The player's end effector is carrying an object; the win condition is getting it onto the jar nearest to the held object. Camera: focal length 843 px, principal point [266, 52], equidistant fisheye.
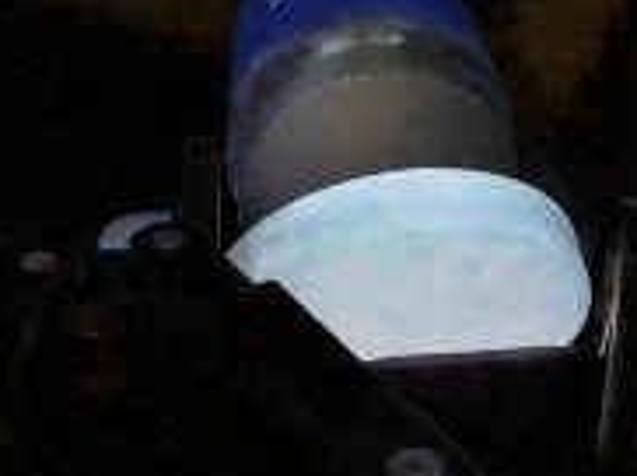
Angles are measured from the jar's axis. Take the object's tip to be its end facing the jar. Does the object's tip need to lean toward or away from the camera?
It needs to lean away from the camera.

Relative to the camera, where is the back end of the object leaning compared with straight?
Away from the camera

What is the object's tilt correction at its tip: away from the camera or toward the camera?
The tip needs 13° away from the camera.
